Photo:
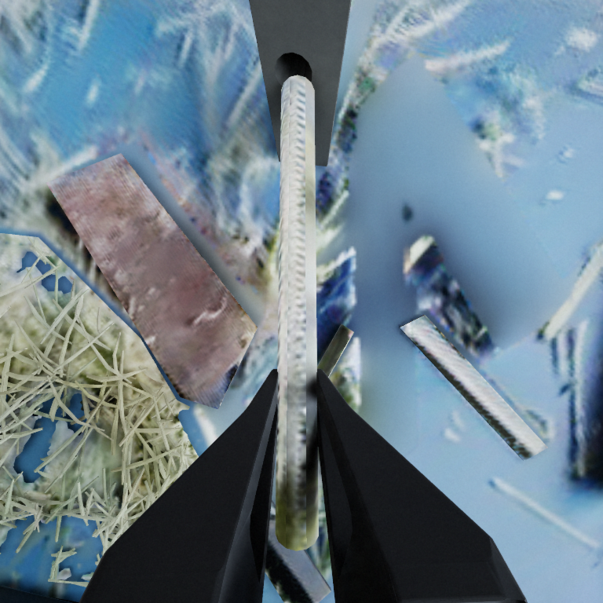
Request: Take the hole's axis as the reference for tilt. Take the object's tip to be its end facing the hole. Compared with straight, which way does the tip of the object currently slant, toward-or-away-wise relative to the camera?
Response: Away from the camera
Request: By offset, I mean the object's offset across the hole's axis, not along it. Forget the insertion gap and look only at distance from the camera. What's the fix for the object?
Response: Move it toward the camera.
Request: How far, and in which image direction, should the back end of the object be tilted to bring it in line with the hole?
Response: 6° to the left
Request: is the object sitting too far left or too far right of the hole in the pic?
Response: too far right
